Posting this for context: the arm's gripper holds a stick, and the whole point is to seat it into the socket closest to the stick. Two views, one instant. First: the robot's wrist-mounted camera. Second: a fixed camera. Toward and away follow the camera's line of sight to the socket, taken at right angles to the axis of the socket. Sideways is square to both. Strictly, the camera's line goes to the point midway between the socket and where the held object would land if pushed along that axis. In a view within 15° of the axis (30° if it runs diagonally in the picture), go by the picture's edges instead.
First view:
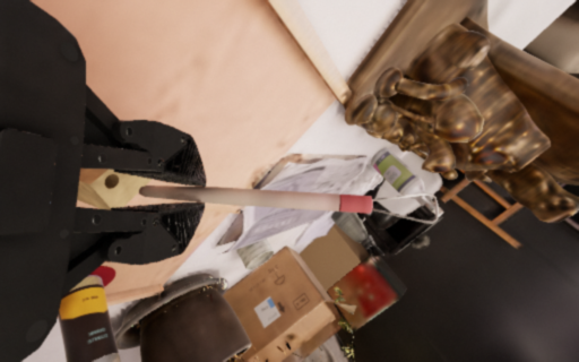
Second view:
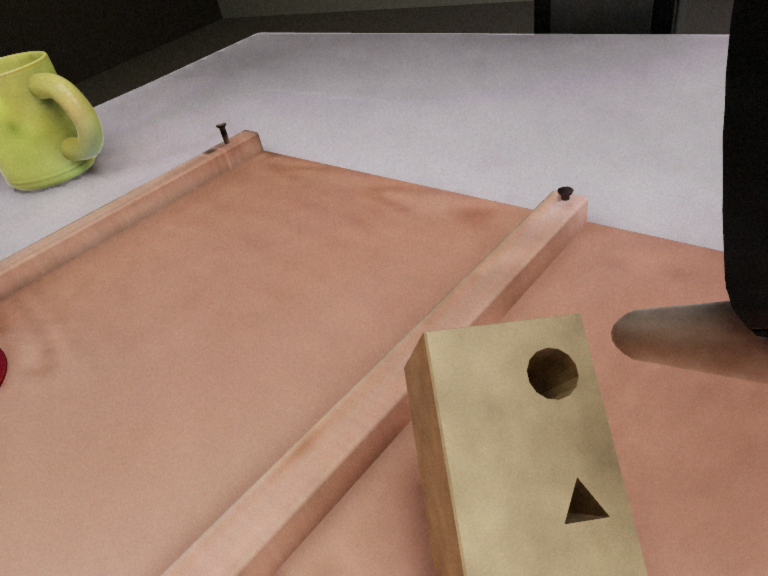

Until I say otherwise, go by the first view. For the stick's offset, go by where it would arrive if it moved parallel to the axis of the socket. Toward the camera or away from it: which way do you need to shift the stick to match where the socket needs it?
Away

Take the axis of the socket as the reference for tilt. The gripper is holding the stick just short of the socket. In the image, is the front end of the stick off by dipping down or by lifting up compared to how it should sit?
down

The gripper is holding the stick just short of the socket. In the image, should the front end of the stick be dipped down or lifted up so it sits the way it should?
up

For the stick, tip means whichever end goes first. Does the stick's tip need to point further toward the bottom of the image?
No

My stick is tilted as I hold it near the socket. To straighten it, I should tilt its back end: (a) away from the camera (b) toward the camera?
b

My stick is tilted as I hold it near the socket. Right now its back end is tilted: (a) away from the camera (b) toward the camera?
a

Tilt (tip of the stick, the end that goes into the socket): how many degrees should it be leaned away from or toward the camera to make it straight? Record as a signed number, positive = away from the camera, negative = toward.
7°
